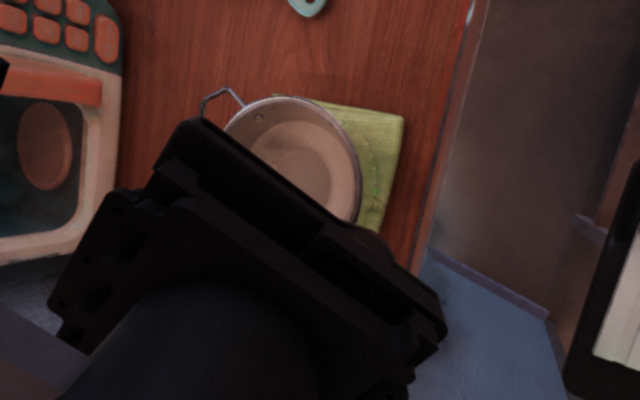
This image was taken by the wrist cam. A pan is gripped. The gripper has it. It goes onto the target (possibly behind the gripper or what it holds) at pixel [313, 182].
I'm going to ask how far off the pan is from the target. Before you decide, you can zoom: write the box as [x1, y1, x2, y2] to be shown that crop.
[220, 10, 600, 390]
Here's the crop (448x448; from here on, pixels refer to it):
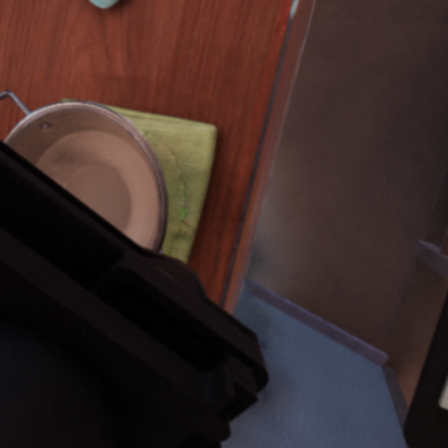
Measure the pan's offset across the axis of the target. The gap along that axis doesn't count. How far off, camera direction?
6.8 mm too close to the camera.
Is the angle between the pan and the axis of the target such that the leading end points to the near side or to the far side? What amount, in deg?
far side, 1°
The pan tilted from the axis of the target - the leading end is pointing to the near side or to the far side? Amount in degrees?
far side, 1°
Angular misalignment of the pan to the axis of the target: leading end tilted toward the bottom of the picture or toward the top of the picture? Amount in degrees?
0°
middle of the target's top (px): [110, 202]
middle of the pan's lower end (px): [96, 203]
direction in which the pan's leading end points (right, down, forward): [0.42, -0.09, 0.90]
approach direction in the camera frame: [0.43, -0.09, 0.90]
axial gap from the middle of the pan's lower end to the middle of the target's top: 30.0 mm
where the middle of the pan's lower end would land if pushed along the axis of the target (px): [120, 201]
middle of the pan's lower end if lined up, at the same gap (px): [85, 205]
